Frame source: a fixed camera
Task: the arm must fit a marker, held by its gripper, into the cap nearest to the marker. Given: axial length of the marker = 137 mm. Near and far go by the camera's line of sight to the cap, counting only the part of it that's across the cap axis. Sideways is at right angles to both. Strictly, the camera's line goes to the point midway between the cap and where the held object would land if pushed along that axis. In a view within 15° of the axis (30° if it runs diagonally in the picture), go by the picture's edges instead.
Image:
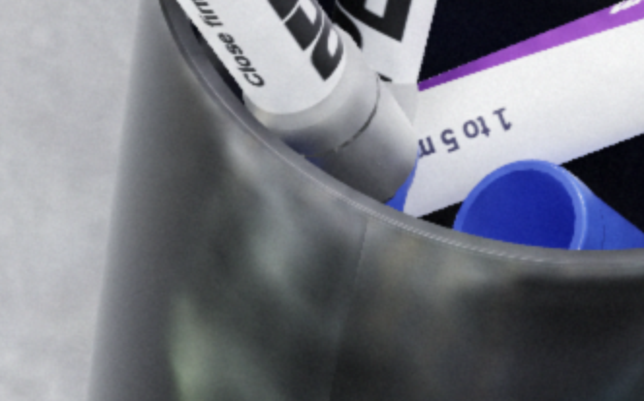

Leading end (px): (386, 195)
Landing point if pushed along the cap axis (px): (489, 267)
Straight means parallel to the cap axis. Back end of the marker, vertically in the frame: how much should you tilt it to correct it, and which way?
12°, down
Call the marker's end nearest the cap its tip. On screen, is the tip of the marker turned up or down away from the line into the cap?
down
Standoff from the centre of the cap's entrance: 23.5 mm
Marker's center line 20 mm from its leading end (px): (317, 98)
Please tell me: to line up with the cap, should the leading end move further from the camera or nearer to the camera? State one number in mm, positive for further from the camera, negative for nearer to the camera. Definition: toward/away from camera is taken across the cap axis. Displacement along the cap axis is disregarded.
-0.2
